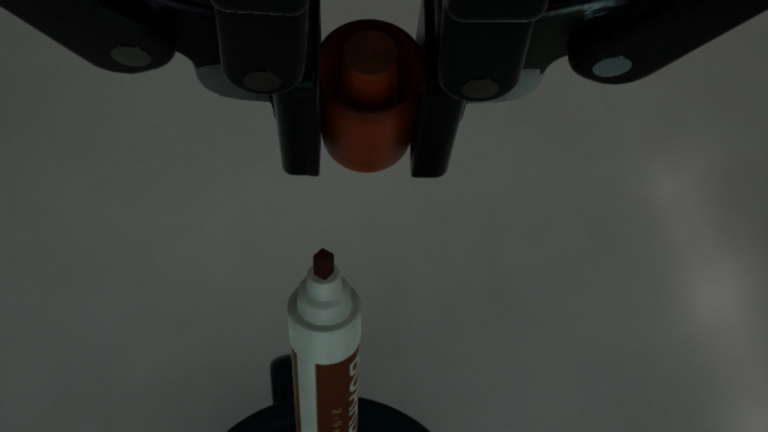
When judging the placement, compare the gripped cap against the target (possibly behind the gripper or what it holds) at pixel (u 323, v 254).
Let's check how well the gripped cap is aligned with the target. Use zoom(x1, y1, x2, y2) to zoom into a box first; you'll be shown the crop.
zoom(140, 0, 560, 420)
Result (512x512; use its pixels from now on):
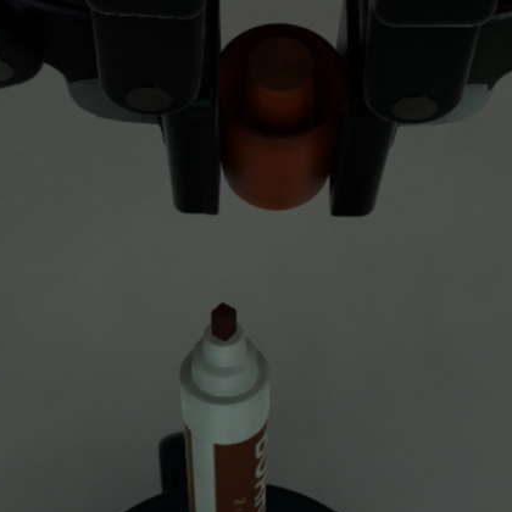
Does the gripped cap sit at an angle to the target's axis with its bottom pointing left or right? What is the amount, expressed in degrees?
0°
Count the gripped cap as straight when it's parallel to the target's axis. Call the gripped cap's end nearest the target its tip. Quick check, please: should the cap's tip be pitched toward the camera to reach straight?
Yes
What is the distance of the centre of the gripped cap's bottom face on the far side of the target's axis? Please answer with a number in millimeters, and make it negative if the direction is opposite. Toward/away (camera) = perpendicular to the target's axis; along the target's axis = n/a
+0.2
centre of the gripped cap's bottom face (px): [276, 161]
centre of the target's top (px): [223, 310]
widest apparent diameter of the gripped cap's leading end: 110 px
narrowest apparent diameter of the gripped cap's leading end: 98 px
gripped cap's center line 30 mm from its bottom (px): [280, 64]
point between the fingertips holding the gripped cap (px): [275, 160]
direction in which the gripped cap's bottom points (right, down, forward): [-0.04, 0.36, 0.93]
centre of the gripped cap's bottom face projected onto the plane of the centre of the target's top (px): [272, 309]
